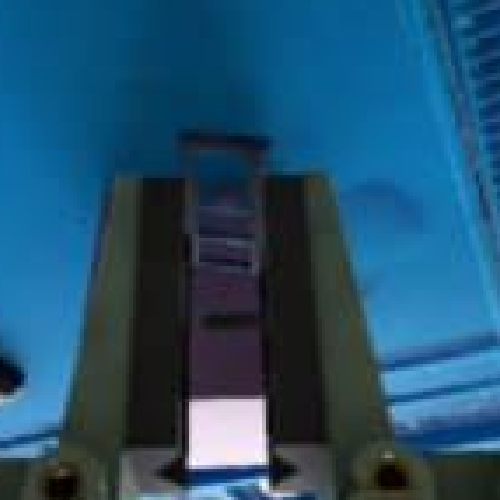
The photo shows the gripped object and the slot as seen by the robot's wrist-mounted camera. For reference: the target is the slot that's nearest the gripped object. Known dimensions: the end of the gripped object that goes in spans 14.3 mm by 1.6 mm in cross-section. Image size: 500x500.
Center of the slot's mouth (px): x=236, y=320
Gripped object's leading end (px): x=227, y=265
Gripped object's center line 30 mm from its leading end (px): x=219, y=168
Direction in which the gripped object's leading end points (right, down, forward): [0.04, 0.56, 0.83]
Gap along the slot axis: 31 mm
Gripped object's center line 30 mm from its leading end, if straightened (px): x=209, y=159
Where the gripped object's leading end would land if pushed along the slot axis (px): x=240, y=344
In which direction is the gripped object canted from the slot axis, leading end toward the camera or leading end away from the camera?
Away
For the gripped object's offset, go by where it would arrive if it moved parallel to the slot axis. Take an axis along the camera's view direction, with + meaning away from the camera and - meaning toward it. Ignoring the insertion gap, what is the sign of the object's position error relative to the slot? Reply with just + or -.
-
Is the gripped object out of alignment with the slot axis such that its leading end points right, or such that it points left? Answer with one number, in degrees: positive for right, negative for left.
-2.8
